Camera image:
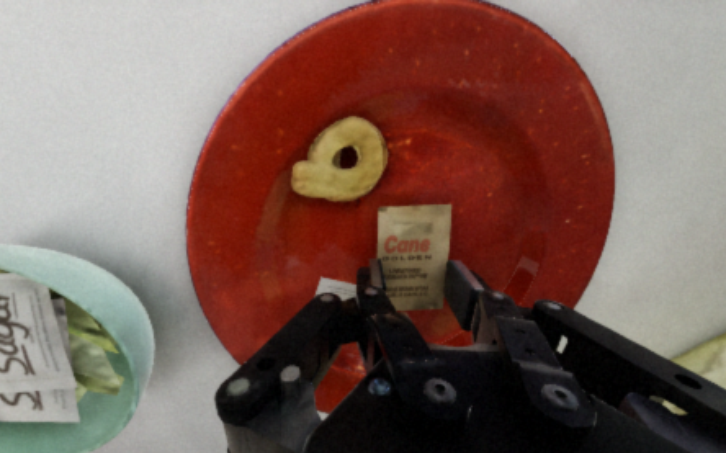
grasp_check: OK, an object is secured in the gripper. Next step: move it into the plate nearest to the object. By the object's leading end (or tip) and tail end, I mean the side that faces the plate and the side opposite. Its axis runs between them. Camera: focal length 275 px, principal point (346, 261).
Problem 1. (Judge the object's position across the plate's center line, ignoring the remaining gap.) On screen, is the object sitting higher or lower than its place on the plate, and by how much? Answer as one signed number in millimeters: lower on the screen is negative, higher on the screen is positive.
+8.7 mm
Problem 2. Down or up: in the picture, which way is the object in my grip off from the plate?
up
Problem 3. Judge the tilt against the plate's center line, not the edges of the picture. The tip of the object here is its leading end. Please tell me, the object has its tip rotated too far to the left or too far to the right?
Too far to the right.
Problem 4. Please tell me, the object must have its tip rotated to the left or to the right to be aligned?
To the left.
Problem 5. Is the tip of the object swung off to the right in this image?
Yes.
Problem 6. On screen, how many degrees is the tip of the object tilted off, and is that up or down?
9°, down
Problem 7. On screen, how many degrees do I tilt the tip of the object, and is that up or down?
9°, up
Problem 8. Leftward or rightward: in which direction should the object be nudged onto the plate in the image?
Rightward
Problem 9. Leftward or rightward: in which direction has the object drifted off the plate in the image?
Leftward
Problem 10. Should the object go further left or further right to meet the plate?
right
